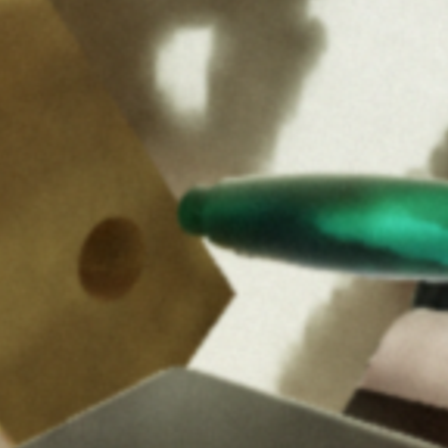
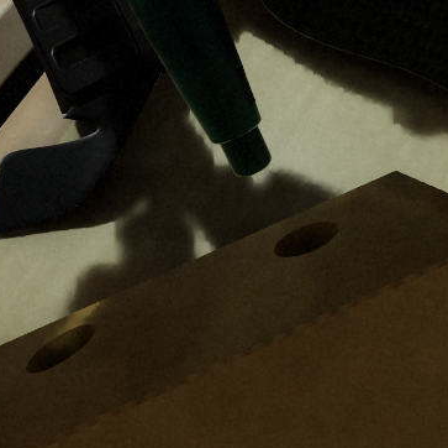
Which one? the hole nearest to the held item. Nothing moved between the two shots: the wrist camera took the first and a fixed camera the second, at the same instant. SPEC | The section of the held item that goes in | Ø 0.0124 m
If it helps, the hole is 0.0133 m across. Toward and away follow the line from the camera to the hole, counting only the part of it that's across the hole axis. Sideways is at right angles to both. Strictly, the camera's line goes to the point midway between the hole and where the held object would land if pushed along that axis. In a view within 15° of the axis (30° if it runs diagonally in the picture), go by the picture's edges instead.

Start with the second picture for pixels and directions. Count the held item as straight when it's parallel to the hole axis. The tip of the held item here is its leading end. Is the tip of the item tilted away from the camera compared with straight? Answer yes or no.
yes
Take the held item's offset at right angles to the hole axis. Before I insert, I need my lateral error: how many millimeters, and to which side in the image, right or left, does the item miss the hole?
3.9 mm, left
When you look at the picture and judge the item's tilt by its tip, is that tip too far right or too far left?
The tip is too far right.
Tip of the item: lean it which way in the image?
Left
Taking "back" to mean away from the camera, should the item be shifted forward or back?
forward
